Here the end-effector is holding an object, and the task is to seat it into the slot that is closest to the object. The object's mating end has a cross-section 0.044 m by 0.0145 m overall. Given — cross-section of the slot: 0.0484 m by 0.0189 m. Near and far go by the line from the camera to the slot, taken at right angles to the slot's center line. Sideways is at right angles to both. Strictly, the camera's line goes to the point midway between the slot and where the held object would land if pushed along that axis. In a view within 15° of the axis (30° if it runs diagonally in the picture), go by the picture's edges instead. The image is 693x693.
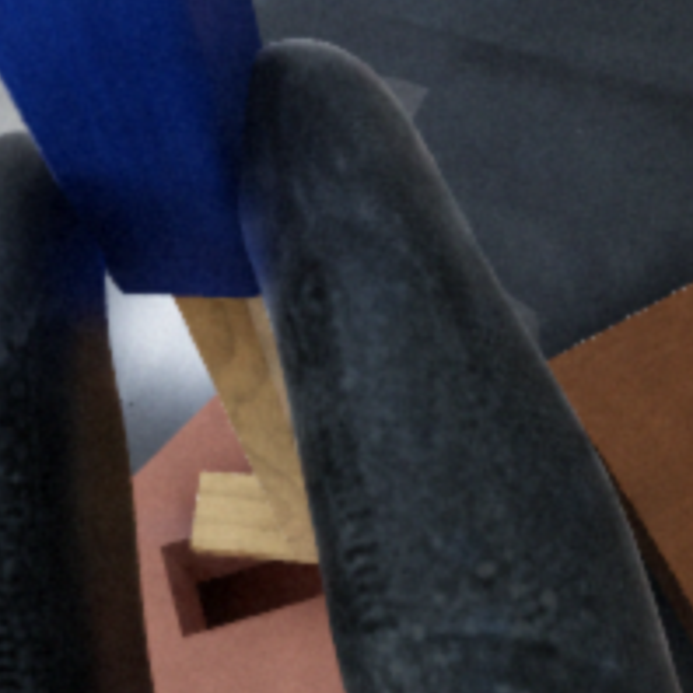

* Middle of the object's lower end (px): (317, 524)
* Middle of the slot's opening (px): (290, 554)
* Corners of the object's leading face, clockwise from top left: (205, 479), (438, 494), (433, 571), (195, 553)
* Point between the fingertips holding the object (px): (151, 108)
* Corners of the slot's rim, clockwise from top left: (159, 546), (397, 471), (427, 562), (182, 637)
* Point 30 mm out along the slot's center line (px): (266, 509)
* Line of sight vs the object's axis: 16.0°
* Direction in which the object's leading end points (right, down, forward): [0.17, 0.34, 0.92]
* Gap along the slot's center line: 7.3 mm
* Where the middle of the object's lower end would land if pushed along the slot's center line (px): (321, 535)
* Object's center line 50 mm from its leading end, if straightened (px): (278, 426)

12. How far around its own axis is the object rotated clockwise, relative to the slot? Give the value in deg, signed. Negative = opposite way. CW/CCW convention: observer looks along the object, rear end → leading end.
22.0

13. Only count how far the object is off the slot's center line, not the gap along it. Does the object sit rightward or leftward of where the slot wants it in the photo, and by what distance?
Rightward, 6.8 mm

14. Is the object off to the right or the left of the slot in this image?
The right

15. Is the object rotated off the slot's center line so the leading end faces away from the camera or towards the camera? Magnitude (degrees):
Away, 1.4°
